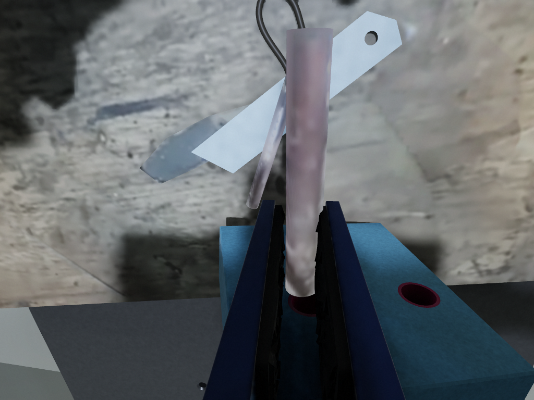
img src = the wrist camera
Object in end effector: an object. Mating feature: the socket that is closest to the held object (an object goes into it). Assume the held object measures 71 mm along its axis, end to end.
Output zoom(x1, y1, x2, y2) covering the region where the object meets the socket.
zoom(220, 160, 410, 350)
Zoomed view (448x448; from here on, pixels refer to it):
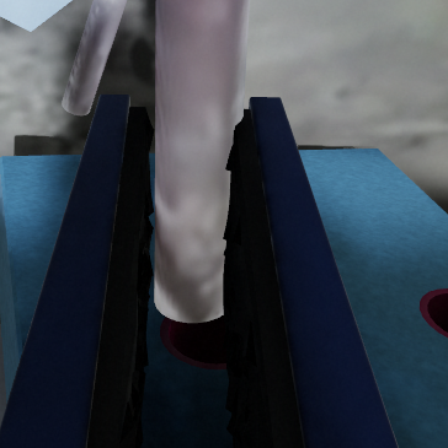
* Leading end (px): [193, 299]
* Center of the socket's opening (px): [211, 335]
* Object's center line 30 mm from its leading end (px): [199, 90]
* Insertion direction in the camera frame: [-0.07, 0.92, 0.39]
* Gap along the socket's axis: 5.4 mm
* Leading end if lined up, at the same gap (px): [216, 302]
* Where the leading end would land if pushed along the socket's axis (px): [188, 332]

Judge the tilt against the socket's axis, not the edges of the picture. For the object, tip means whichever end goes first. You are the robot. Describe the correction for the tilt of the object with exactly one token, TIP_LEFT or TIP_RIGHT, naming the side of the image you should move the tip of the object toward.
TIP_LEFT

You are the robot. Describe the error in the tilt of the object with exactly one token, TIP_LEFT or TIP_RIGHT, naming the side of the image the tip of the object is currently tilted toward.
TIP_RIGHT

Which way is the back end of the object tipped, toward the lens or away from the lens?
Toward the lens

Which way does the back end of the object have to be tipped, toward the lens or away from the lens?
Away from the lens
